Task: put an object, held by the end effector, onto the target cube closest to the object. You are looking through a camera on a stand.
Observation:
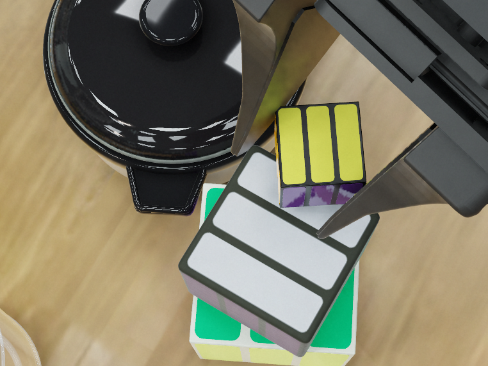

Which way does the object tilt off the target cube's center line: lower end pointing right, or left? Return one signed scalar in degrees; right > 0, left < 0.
0

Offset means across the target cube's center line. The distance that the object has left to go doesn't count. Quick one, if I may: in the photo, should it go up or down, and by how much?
Down, 24.8 mm

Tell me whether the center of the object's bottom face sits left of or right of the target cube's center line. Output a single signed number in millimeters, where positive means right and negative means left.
13.5

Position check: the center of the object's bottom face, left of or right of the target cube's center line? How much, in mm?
Right, 13.5 mm

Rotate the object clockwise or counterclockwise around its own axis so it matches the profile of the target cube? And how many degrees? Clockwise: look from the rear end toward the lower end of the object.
Clockwise, 34°

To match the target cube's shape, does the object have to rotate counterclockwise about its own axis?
No

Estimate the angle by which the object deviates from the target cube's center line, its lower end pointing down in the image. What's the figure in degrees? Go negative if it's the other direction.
0
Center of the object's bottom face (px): [316, 167]
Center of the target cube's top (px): [279, 240]
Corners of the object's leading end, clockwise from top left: [274, 132], [352, 127], [359, 203], [279, 208]
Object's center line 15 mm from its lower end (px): [318, 155]
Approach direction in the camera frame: [0.02, 0.27, 0.96]
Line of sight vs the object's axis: 16°

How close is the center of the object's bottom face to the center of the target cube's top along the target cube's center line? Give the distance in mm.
Hard to tell when looking along the axis: roughly 0 to 23 mm. A side view would help.
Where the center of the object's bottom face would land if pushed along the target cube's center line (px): [315, 174]
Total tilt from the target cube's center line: 0°
